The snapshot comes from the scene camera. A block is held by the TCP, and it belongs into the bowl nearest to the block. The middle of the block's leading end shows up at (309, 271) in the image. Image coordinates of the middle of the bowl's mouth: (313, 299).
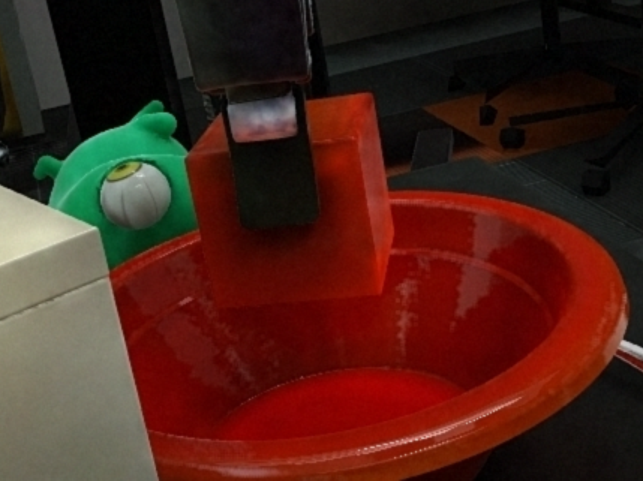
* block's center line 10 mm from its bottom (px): (303, 240)
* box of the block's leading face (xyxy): [215, 233, 395, 311]
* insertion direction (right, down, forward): [0.17, 0.93, 0.33]
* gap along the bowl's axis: 8.4 mm
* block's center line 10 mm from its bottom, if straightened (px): (303, 240)
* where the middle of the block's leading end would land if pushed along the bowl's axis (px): (313, 296)
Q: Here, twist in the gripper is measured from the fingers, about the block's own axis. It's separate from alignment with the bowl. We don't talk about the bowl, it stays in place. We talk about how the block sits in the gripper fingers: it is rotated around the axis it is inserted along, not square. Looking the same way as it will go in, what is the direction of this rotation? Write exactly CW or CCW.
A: CW
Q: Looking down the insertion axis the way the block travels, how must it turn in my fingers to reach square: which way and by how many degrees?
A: Counterclockwise, 8 degrees
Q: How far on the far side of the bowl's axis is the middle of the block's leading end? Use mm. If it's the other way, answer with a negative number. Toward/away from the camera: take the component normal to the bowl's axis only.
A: +2.1
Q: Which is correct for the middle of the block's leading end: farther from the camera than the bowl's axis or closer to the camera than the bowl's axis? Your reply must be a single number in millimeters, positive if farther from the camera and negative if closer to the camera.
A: +2.1
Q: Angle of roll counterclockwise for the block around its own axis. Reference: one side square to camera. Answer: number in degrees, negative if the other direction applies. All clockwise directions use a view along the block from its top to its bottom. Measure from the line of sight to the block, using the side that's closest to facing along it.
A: -13
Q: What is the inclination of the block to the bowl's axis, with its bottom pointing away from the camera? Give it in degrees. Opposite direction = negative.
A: -1
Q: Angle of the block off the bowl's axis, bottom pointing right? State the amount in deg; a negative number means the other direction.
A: 0
